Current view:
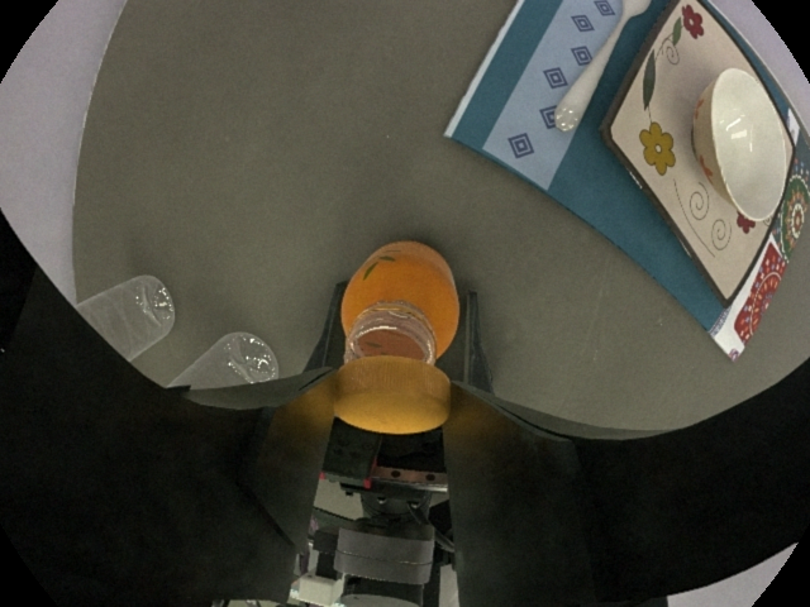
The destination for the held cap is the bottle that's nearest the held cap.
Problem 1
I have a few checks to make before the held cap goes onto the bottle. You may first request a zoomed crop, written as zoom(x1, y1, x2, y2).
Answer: zoom(300, 270, 480, 450)
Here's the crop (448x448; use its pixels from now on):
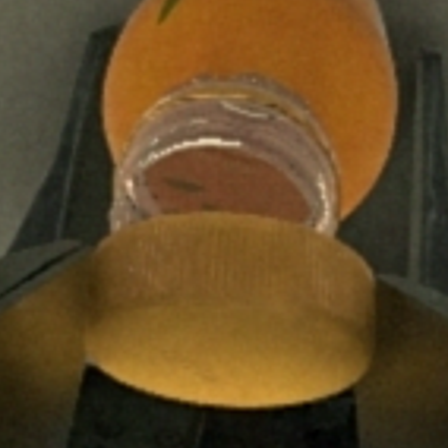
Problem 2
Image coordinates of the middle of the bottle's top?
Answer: (216, 236)
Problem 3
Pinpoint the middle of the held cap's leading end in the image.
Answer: (230, 286)
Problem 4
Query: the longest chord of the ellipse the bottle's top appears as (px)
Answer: 218 px
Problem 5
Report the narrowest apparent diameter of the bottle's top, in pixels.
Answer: 182 px
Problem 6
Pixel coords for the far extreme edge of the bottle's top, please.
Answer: (198, 320)
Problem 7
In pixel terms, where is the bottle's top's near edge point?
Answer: (237, 140)
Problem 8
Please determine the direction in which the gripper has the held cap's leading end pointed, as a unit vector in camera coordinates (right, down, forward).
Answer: [0.05, -0.75, 0.66]
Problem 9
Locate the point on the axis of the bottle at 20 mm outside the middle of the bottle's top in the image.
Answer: (197, 312)
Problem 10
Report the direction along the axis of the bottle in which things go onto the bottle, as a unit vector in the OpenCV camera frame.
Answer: [0.08, -0.35, 0.93]
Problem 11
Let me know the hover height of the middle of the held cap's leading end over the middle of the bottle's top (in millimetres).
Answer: 13.5 mm
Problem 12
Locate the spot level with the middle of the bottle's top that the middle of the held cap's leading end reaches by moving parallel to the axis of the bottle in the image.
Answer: (240, 237)
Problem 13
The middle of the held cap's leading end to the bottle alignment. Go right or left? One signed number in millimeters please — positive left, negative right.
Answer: 3.7
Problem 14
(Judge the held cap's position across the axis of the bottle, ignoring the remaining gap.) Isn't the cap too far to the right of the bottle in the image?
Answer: Yes
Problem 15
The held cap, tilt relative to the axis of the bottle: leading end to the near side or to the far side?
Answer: near side
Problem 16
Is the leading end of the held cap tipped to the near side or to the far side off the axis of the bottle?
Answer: near side
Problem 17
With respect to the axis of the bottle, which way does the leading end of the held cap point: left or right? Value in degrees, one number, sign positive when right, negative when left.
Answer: -7
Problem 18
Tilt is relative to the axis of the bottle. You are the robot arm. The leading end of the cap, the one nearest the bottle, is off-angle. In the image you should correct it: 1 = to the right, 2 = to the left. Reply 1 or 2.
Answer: 1
